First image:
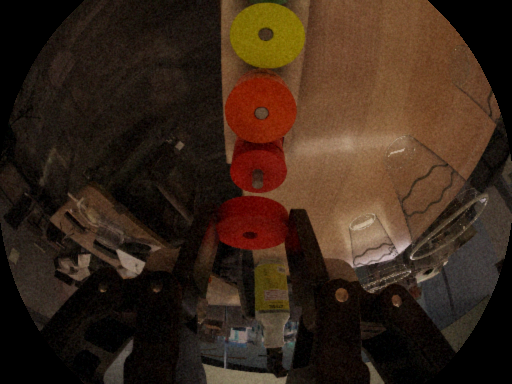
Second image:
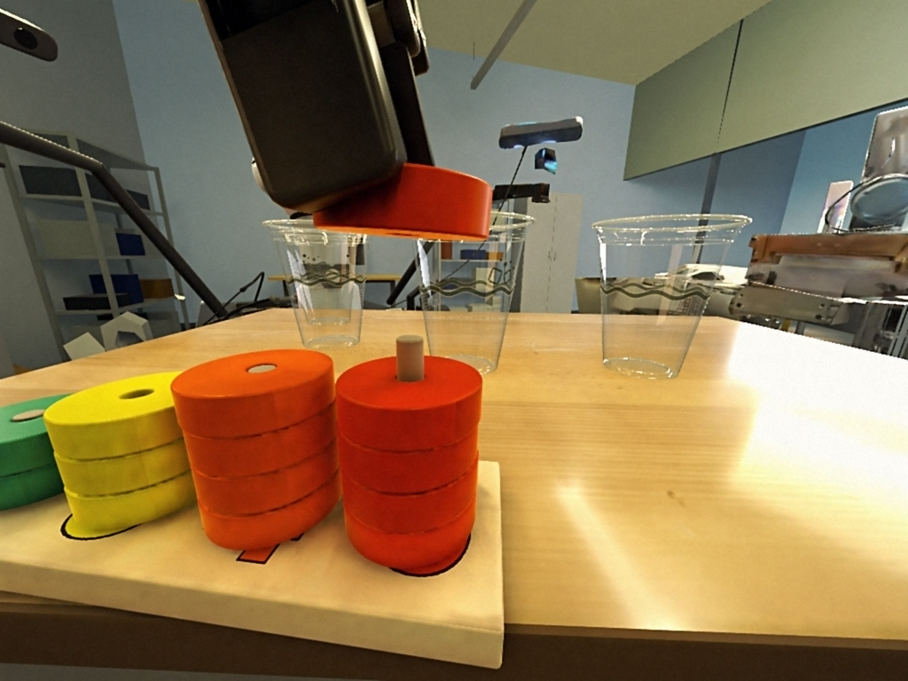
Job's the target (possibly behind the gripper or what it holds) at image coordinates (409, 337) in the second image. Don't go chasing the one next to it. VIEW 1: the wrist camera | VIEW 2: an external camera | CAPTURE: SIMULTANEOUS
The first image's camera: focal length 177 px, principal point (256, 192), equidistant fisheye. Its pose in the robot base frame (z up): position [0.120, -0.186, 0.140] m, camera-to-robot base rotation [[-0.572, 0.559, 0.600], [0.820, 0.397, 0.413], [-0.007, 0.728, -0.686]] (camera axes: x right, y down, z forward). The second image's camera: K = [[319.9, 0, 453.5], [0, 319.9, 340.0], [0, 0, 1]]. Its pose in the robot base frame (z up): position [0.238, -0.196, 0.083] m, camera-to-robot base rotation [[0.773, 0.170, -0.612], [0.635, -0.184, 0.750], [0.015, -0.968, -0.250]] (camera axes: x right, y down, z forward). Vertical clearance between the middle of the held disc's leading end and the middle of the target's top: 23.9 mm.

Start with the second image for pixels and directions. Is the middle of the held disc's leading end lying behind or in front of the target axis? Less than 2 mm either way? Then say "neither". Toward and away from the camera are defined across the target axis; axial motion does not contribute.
In front
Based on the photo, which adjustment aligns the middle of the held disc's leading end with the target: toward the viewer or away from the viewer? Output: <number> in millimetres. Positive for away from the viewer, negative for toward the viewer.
2.6
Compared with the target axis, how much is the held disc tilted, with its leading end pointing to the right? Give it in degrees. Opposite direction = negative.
-3
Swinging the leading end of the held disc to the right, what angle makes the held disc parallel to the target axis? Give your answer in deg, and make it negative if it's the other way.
3
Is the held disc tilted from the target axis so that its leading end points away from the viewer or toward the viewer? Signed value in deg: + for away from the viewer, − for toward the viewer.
1
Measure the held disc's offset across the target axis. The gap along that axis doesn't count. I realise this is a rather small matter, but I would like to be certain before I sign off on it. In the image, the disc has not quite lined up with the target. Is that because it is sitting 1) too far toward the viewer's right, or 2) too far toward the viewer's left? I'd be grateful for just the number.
2
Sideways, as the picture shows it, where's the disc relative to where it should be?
Too far left
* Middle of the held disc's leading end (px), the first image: (252, 217)
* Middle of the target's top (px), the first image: (257, 185)
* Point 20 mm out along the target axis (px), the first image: (257, 211)
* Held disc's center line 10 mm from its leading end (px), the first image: (251, 235)
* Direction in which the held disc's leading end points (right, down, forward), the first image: [0.02, -0.76, 0.65]
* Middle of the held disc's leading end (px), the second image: (404, 234)
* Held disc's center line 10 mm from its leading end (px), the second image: (405, 185)
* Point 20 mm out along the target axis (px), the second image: (407, 253)
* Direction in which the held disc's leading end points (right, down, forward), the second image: [-0.06, 0.96, 0.27]
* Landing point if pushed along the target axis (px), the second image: (406, 340)
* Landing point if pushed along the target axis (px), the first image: (253, 185)
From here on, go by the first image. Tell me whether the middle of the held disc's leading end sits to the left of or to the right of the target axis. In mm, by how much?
2.7 mm left
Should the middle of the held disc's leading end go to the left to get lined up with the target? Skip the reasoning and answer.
No
